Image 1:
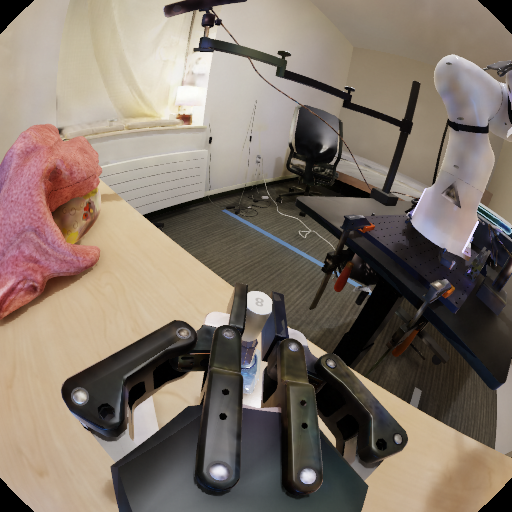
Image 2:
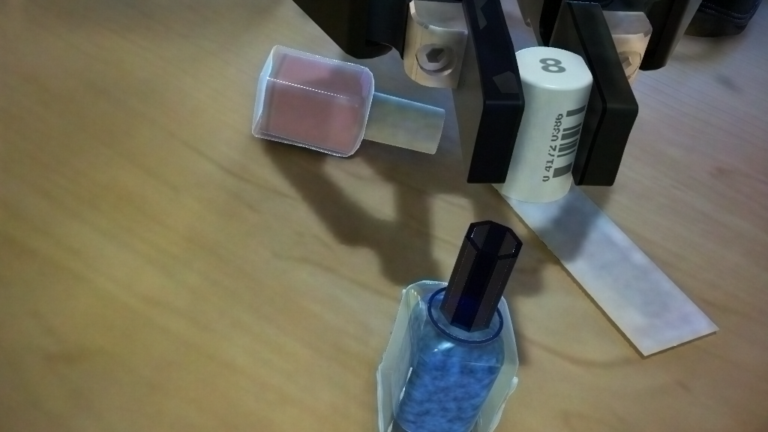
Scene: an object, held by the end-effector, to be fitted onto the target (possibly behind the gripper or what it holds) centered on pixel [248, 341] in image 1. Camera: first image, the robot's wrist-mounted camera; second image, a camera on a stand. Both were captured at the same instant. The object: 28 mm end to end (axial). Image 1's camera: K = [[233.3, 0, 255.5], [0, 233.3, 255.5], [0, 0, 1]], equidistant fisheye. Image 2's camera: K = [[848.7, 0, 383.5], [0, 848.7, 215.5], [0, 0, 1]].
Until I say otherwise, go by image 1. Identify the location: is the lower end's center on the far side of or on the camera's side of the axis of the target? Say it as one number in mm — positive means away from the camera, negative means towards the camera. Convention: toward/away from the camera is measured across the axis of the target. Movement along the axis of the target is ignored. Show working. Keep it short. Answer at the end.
Image 1: lower end at (246,329), target at (248,341)
Image 2: lower end at (528,179), target at (494,239)
Let g be the gap along the axis, d the offset away from image 1's camera, and s the offset to the right in image 1
s ≈ -3.1 mm
In image 1 it looks 6.8 mm out along the axis: 0.57 g + 0.82 d + 0.01 s = 6.8
In image 2 it looks 14.9 mm out along the axis: 0.79 g - 0.58 d - 0.17 s = 14.9
Solving: g = 16.1 mm, d = -2.9 mm
Answer: -2.9
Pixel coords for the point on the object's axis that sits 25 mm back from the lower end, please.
(258,304)
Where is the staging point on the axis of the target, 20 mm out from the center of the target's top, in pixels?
(252,323)
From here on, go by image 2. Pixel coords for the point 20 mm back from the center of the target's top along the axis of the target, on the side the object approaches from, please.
(521,169)
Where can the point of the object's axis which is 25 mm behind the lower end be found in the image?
(549,77)
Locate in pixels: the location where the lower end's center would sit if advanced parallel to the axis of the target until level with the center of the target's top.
(506,234)
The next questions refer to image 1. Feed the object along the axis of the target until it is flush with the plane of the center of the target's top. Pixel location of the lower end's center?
(243,343)
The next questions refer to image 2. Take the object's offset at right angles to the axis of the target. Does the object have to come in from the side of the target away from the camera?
Yes
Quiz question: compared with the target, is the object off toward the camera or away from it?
Away from it
